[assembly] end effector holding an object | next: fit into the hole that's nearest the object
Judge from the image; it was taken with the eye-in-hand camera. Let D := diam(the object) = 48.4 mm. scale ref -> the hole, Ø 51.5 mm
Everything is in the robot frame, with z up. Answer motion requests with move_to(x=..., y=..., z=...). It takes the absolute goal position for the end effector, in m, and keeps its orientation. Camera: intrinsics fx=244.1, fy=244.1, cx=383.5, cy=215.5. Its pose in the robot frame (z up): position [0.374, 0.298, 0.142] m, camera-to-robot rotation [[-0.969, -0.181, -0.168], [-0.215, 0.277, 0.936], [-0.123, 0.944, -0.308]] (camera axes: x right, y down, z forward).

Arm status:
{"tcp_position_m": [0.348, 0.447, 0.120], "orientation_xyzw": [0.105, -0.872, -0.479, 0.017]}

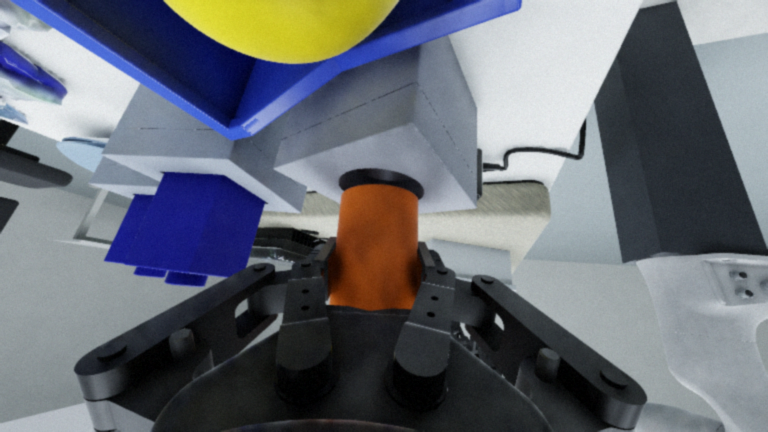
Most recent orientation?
[0.105, -0.872, -0.479, 0.017]

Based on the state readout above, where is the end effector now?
[0.348, 0.447, 0.120]

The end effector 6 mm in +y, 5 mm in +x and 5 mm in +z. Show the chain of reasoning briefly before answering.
Now at [0.348, 0.447, 0.120]
Move by [0.005, 0.006, 0.005]
x: 0.348 + 0.005 = 0.353
y: 0.447 + 0.006 = 0.453
z: 0.120 + 0.005 = 0.125
=> move_to(x=0.353, y=0.453, z=0.125)
